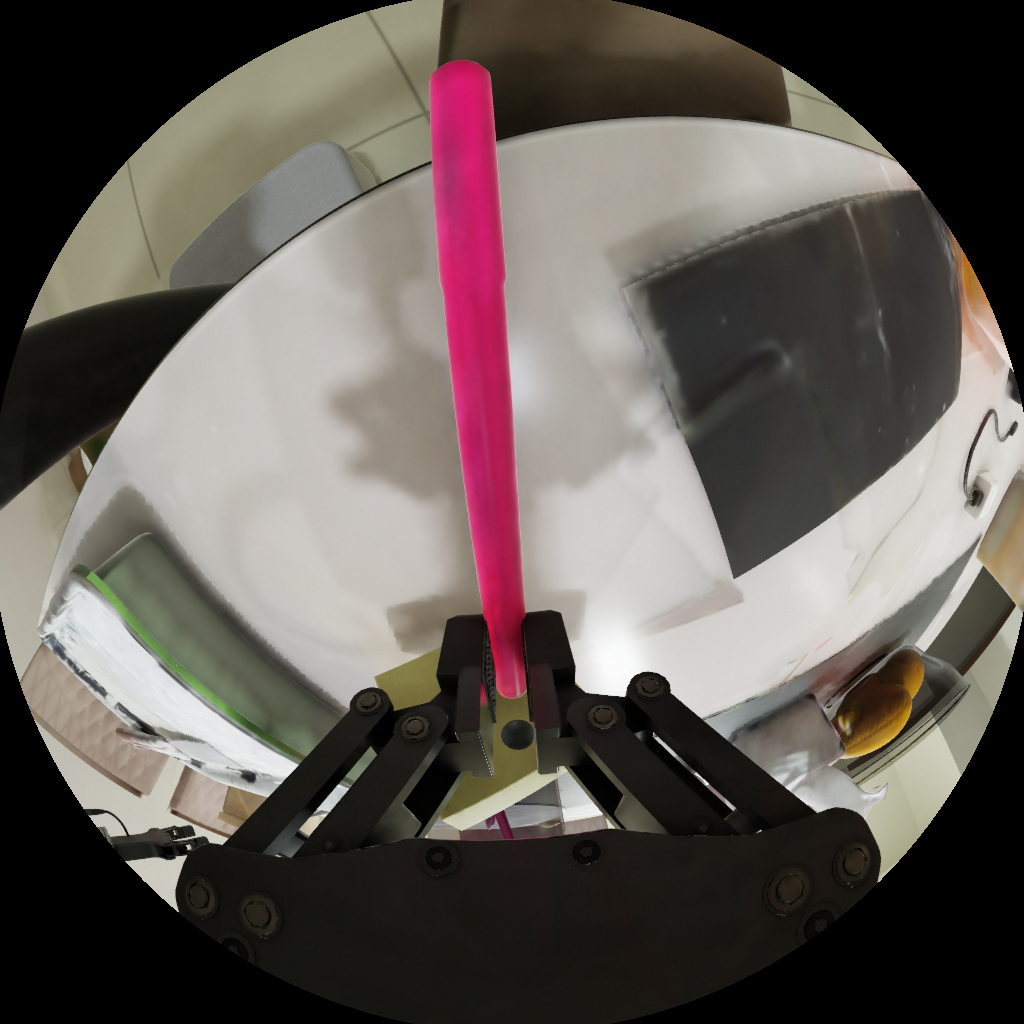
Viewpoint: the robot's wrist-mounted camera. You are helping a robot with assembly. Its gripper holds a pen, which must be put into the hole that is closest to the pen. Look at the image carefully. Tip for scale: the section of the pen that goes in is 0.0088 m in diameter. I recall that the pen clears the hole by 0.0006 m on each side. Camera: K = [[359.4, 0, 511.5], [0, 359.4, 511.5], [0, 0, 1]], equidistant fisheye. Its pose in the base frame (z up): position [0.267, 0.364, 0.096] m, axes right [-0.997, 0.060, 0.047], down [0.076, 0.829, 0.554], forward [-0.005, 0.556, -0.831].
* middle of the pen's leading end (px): x=512, y=688
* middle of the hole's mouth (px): x=518, y=734
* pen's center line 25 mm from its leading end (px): x=505, y=626
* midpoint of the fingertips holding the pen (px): x=506, y=623
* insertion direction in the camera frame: [0.06, 0.83, 0.56]
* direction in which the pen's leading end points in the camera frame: [0.06, 0.88, 0.48]
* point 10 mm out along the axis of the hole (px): x=516, y=723
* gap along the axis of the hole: 0.0253 m
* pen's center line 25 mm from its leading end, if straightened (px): x=506, y=634
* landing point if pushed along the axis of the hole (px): x=517, y=723
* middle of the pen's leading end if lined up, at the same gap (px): x=513, y=701
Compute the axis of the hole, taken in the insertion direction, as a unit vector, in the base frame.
[0.00, 1.00, 0.00]
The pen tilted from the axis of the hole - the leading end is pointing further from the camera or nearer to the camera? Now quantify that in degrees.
nearer, 5°
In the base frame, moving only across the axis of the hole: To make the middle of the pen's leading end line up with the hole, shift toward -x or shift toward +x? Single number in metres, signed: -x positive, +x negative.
0.0000
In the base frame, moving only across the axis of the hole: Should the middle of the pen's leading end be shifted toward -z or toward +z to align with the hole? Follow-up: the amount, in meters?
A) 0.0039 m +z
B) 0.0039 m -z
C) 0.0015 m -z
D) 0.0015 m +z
A
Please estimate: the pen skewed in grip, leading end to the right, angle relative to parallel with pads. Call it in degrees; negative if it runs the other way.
0
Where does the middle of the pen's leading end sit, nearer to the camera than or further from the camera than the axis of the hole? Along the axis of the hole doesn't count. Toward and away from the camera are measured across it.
further
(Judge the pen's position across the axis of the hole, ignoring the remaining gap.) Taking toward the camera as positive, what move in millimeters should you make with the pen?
3.9 mm
